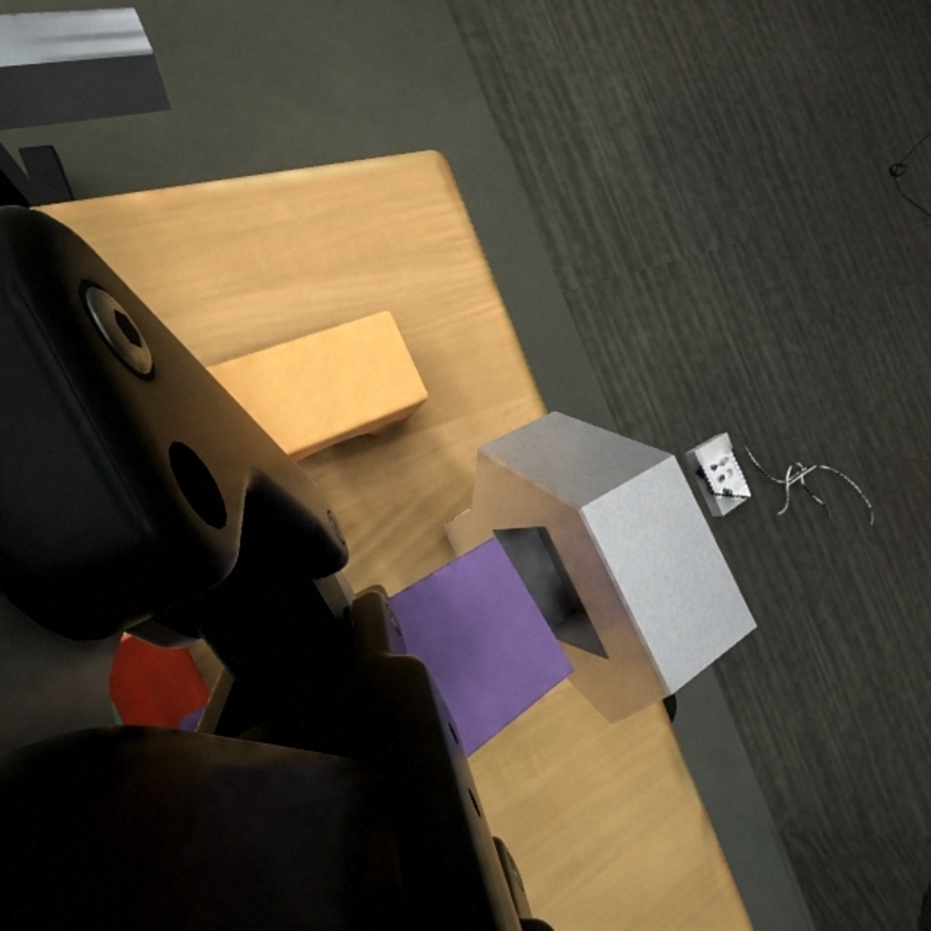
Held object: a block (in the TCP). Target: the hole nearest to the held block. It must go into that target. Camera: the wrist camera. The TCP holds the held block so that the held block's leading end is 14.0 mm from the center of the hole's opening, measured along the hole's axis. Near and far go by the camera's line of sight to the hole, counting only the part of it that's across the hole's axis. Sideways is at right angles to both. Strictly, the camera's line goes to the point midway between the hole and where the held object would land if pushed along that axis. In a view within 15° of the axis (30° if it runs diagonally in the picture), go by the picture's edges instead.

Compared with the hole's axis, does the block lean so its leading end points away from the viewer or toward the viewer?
Away
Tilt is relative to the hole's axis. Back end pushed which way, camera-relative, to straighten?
Away from the camera.
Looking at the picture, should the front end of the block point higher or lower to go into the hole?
lower
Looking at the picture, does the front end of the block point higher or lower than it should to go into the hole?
higher
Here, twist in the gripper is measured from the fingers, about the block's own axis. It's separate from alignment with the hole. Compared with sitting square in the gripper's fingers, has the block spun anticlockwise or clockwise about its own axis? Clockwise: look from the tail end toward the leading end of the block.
Anticlockwise
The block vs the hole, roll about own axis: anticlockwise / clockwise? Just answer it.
Anticlockwise
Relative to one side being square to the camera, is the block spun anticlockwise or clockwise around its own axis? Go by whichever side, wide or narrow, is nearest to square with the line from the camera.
Clockwise
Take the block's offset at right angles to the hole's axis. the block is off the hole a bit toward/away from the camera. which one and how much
toward, 2.0 mm
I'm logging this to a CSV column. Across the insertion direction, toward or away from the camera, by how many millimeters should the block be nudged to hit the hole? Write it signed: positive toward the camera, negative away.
-2.0
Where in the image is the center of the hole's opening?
(543, 586)
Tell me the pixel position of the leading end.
(504, 609)
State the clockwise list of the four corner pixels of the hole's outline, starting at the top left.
(491, 529), (545, 526), (610, 660), (542, 633)
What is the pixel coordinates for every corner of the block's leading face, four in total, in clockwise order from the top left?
(452, 563), (495, 535), (575, 671), (512, 670)
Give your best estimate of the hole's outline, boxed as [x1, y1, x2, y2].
[491, 526, 610, 660]
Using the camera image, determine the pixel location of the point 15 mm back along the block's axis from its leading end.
(461, 639)
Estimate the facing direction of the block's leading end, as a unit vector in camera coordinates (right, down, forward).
[0.81, -0.39, 0.45]
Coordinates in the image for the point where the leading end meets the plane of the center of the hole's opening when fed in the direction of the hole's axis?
(545, 584)
